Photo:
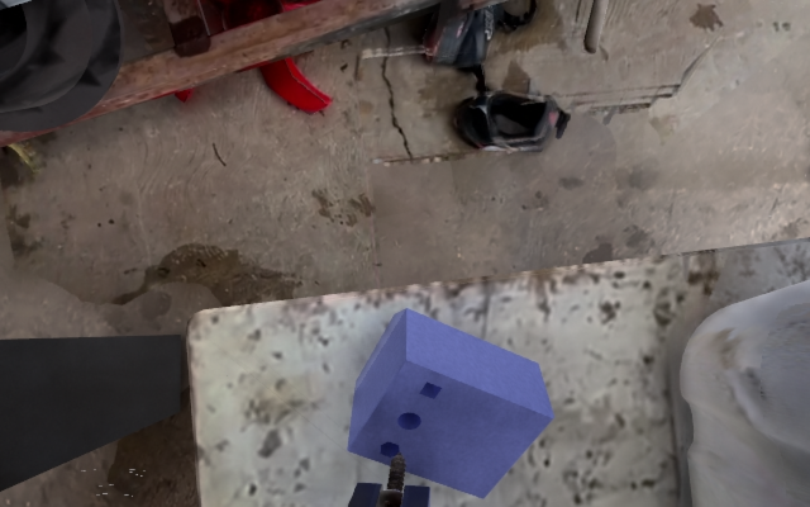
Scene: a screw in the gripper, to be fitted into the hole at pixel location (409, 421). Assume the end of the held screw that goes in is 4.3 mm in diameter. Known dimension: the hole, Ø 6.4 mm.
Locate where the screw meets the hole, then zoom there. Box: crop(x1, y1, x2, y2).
crop(330, 377, 460, 507)
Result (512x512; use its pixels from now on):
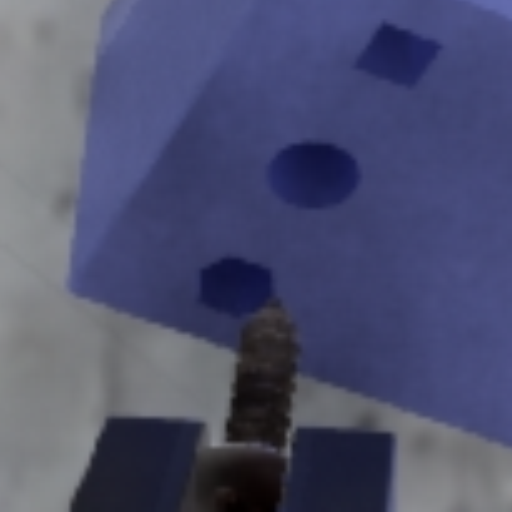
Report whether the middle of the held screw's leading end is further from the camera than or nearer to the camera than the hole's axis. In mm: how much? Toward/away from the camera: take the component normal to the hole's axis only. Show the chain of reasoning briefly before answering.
Leading end at (274, 302), hole at (313, 175)
Gap along the axis ≈ 3.1 mm
Pushed straight in, it lands at (275, 268)
Its miss has a component of 93.5 px further from the camera
Scale that way ≈ 10.09 px/mm
Offset = 93.5 / 10.09 = 9.3 mm
Answer: further, 9.3 mm
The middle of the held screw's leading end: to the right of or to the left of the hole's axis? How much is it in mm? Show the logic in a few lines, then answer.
Leading end at (274, 302), hole at (313, 175)
Gap along the axis ≈ 3.1 mm
Pushed straight in, it lands at (275, 268)
Its miss has a component of 36.9 px to the left
Scale that way ≈ 14.2 px/mm
Offset = 36.9 / 14.2 = 2.6 mm
Answer: left, 2.6 mm
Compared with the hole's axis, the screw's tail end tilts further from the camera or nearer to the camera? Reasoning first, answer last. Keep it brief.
Leading end at (274, 302)
10 mm back along its center line: (256, 428)
If it were straight, that would be at (272, 421)
The difference has a component of 8.0 px further from the camera
At about 10.04 px/mm, that's 8.0 / 10.04 = 0.8 mm
Its tail end leans asin(0.8 / 10) = 5° that way, so its leading end points nearer to the camera
Answer: further
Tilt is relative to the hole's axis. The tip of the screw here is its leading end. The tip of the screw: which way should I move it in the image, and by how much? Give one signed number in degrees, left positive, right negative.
6°
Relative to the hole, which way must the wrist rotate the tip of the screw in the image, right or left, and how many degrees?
Left, 6 degrees
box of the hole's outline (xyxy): [267, 141, 359, 208]
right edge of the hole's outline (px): (360, 176)
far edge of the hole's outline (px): (312, 209)
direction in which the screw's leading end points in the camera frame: [0.12, -0.55, 0.83]
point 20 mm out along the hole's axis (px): (312, 415)
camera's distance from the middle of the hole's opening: 16.2 cm
